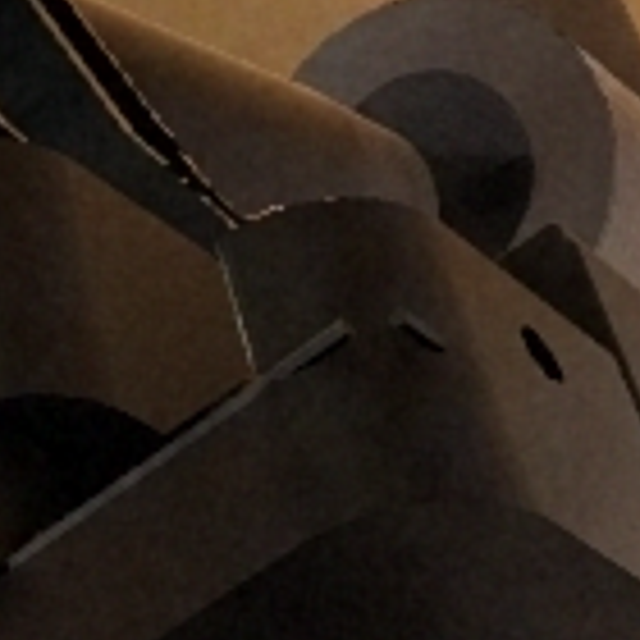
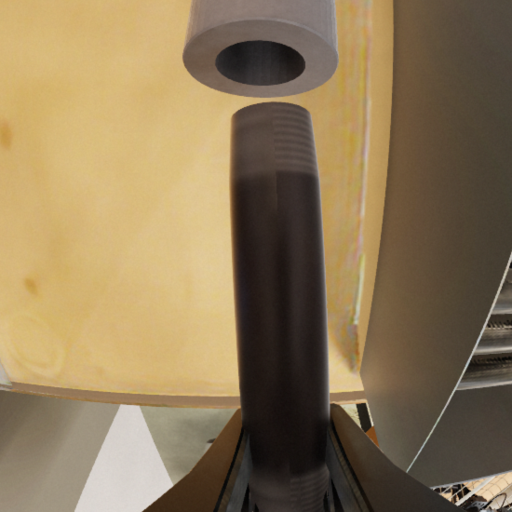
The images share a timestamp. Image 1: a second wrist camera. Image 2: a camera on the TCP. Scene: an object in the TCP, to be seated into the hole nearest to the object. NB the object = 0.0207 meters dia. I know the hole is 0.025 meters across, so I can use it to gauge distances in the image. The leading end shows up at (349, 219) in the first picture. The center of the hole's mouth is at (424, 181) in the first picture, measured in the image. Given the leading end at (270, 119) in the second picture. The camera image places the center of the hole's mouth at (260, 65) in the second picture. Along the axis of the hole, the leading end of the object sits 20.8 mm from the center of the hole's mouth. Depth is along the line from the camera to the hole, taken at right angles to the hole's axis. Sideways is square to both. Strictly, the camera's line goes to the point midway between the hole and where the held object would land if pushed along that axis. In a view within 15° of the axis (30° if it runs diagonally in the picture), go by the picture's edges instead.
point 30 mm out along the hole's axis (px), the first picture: (304, 109)
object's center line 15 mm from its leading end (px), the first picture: (275, 194)
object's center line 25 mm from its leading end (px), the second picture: (276, 221)
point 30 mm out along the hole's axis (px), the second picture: (255, 165)
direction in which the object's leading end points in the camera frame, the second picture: [-0.05, -1.00, 0.01]
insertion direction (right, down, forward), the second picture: [0.03, -1.00, -0.02]
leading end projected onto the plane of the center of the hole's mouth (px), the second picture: (273, 49)
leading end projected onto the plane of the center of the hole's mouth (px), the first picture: (430, 262)
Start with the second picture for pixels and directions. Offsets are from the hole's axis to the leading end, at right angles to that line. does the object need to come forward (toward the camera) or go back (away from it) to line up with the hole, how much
back, 8 mm
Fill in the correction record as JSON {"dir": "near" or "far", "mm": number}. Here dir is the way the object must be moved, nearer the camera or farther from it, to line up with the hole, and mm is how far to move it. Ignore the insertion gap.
{"dir": "far", "mm": 8}
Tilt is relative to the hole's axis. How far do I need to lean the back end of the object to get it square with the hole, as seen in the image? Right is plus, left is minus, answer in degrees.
-4°
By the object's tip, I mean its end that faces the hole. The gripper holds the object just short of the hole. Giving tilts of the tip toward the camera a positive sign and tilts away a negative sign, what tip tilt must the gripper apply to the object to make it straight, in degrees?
+2°
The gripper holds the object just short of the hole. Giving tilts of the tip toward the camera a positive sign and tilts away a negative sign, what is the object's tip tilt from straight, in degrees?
-2°
